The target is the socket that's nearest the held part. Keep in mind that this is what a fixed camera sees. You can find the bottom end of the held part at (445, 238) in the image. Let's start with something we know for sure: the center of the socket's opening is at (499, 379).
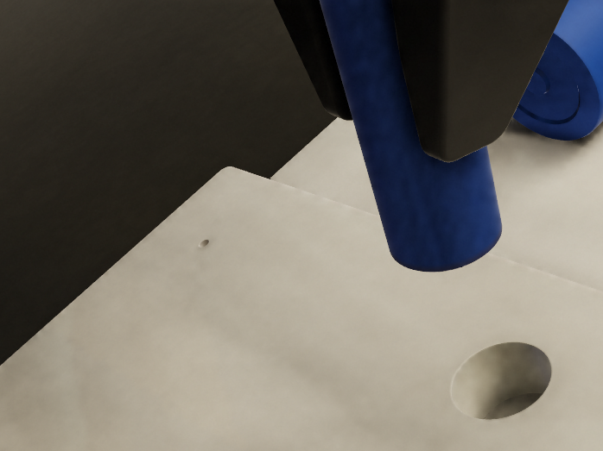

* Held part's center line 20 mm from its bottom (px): (417, 121)
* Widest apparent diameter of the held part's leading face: 115 px
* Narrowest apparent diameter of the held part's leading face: 66 px
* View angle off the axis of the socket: 46°
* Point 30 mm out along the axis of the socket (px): (437, 249)
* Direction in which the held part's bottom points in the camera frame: [0.31, 0.73, 0.61]
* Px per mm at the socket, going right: 6.1
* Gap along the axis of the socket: 33 mm
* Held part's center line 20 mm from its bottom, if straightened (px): (394, 130)
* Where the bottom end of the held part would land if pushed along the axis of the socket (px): (514, 385)
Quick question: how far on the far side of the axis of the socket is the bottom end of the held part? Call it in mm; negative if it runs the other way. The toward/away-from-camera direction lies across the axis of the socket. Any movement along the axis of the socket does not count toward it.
-3
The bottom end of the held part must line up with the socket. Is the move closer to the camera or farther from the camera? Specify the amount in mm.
3 mm farther
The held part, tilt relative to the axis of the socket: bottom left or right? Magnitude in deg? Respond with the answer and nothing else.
9° left
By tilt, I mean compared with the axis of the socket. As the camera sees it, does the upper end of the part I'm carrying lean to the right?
Yes
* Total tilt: 9°
